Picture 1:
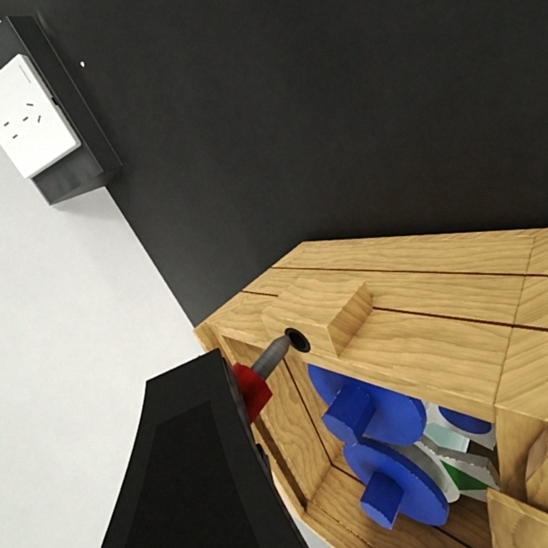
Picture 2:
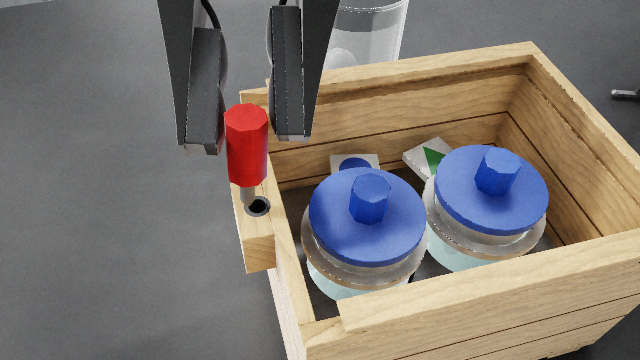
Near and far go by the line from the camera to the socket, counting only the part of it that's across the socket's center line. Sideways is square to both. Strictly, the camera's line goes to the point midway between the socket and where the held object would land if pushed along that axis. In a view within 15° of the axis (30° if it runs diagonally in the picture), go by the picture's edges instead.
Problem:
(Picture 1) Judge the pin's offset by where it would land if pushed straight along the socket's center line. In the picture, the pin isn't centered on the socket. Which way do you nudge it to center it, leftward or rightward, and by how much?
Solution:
Rightward, 3.0 mm

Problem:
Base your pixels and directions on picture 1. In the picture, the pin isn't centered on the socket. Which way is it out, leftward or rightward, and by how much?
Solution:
Leftward, 3.0 mm

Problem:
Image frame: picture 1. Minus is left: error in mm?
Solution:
-3.0 mm

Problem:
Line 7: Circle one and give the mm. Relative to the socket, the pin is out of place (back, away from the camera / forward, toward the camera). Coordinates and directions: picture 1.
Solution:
Forward, toward the camera, 2.2 mm

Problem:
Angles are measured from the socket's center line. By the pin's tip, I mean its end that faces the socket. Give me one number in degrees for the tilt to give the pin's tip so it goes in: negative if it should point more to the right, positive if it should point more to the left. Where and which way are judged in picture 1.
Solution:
-3.5°

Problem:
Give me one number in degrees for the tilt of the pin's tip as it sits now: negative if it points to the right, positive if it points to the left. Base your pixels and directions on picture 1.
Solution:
+3.5°

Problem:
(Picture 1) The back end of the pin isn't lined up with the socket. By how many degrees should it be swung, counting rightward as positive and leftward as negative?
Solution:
-3.5°

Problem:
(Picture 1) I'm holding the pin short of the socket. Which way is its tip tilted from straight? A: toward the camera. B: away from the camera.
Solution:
A

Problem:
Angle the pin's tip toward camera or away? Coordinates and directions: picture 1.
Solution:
away
